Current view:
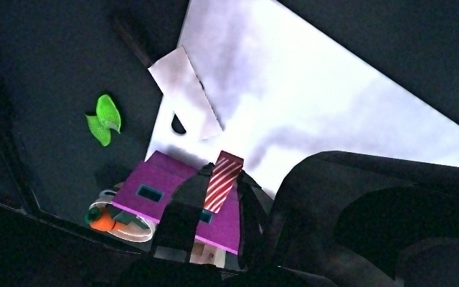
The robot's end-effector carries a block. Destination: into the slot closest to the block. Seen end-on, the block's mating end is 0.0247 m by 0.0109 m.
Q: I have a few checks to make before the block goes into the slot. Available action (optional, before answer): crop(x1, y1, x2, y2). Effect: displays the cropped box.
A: crop(150, 130, 260, 240)
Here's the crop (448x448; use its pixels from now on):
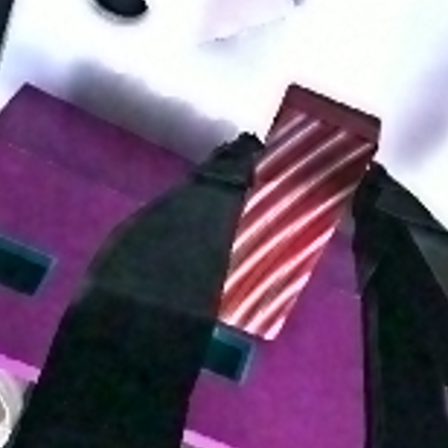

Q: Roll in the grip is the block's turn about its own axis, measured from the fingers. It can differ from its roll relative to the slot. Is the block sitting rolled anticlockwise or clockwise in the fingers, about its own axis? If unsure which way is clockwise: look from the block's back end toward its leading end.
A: clockwise

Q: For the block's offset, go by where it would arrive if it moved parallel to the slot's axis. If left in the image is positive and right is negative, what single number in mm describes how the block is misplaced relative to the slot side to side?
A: -4 mm

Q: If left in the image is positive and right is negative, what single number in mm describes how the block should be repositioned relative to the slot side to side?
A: +4 mm

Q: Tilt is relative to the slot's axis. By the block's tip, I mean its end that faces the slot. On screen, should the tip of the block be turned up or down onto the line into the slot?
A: up

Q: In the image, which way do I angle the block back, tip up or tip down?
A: Tip up

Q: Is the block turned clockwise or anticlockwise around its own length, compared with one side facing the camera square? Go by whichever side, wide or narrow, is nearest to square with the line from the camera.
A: anticlockwise

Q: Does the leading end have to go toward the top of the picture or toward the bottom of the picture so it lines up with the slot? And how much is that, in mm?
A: down, 7 mm

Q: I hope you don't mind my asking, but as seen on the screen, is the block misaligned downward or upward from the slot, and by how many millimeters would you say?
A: Upward, 7 mm

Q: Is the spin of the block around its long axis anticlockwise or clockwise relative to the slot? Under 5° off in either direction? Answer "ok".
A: ok

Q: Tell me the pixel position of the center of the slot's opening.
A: [207, 346]

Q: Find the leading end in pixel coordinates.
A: [237, 311]

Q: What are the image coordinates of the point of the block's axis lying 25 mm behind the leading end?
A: [265, 253]

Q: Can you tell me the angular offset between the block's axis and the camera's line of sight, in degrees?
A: 40°

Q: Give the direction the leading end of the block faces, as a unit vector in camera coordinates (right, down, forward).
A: [-0.36, 0.79, 0.49]

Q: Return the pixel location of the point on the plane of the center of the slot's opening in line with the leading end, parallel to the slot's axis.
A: [223, 324]
